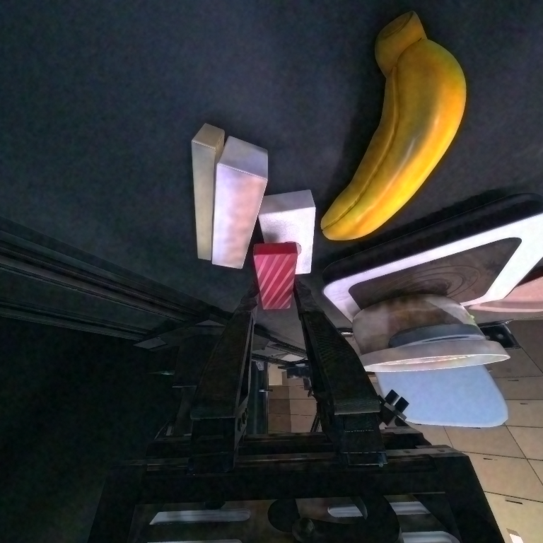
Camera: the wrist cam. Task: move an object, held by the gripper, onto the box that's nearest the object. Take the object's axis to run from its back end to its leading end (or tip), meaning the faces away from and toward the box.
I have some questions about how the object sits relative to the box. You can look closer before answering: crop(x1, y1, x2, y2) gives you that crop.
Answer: crop(230, 220, 340, 330)
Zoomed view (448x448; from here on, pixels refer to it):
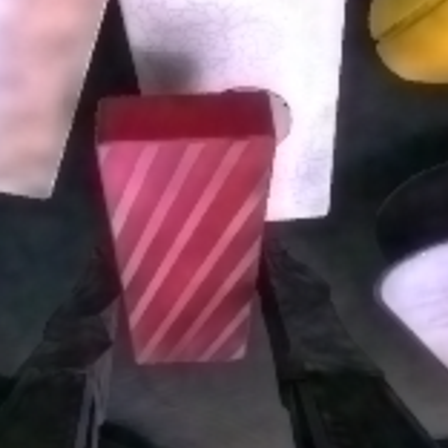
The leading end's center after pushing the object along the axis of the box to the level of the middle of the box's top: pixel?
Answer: [183, 164]
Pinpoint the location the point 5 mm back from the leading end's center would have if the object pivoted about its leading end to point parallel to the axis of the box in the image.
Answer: [187, 259]
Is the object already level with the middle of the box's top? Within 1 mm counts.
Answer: No
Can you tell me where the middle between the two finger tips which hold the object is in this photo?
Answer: [186, 250]
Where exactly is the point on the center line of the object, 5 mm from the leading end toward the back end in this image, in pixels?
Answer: [187, 259]
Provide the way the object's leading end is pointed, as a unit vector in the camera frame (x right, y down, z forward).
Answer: [-0.03, -0.81, 0.58]
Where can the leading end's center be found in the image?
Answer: [186, 236]
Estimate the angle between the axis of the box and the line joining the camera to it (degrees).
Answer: 47
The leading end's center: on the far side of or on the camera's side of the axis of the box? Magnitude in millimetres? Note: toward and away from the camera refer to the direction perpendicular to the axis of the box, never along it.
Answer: 10 mm to the far side
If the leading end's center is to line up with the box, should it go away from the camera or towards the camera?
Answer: Towards
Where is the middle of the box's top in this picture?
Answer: [241, 126]
